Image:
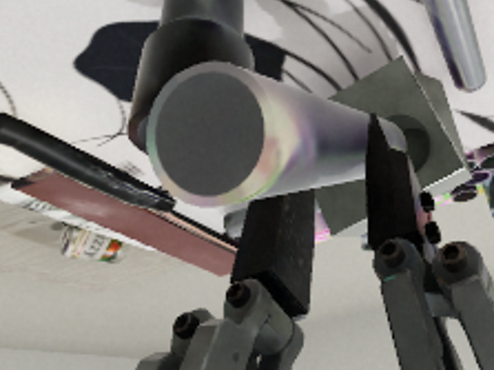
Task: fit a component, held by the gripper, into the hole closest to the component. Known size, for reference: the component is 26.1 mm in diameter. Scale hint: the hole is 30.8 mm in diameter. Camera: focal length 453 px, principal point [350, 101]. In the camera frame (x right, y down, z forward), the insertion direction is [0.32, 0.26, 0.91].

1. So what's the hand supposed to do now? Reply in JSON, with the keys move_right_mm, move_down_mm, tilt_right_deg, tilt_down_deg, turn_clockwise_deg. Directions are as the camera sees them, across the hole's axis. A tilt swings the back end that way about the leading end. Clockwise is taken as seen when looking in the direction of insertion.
{"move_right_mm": 8.1, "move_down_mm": -1.0, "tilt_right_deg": -2, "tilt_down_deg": -9, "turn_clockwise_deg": 0}
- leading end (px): [379, 146]
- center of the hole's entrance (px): [398, 145]
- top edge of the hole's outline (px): [397, 114]
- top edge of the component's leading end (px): [377, 119]
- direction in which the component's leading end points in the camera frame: [0.27, 0.11, 0.96]
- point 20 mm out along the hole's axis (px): [388, 138]
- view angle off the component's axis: 12 degrees
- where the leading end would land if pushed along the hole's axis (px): [382, 148]
